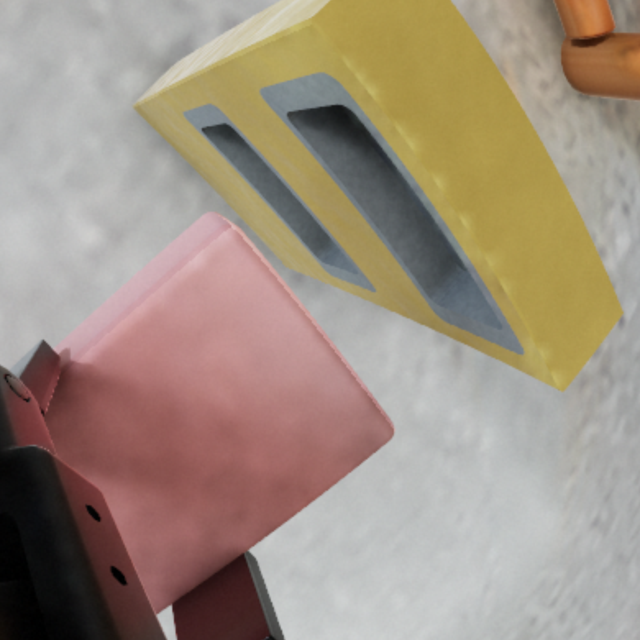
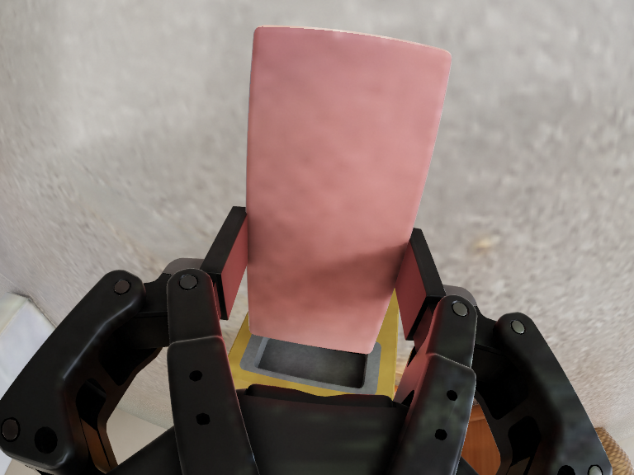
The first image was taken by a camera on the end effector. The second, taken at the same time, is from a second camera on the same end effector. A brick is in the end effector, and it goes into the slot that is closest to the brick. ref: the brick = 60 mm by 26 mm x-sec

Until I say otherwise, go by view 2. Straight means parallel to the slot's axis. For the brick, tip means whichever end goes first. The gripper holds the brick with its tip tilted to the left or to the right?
The tip is tilted to the left.
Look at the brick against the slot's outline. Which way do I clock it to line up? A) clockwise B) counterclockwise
A
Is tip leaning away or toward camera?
toward
